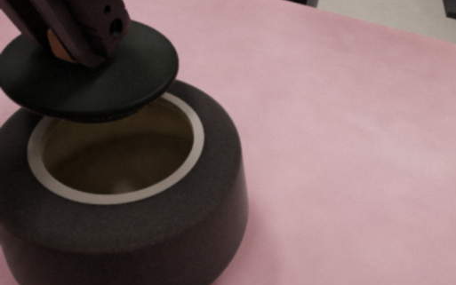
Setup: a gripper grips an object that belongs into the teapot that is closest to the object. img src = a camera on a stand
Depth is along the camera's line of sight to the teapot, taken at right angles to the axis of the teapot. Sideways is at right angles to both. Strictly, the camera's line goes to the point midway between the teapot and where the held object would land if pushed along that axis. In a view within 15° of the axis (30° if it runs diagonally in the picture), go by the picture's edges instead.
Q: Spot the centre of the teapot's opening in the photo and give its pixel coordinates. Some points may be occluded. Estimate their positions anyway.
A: (121, 136)
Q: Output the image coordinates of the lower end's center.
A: (100, 86)
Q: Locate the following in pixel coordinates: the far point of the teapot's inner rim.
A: (110, 91)
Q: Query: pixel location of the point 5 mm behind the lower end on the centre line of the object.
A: (97, 76)
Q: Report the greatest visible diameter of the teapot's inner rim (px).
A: 155
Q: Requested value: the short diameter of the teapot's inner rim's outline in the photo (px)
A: 101
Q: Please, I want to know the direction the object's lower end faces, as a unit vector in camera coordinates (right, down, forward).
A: [-0.17, 0.66, 0.73]
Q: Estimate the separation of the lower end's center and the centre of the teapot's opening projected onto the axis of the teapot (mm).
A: 2
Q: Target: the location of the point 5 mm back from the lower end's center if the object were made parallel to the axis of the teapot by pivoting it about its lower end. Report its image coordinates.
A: (97, 75)
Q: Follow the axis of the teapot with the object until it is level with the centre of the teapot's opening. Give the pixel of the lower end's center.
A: (101, 91)
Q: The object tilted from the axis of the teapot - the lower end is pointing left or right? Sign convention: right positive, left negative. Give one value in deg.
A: 0
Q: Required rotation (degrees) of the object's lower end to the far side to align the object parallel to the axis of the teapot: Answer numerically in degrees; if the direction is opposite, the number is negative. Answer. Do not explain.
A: -1
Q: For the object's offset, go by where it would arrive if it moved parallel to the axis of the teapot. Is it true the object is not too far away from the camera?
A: No
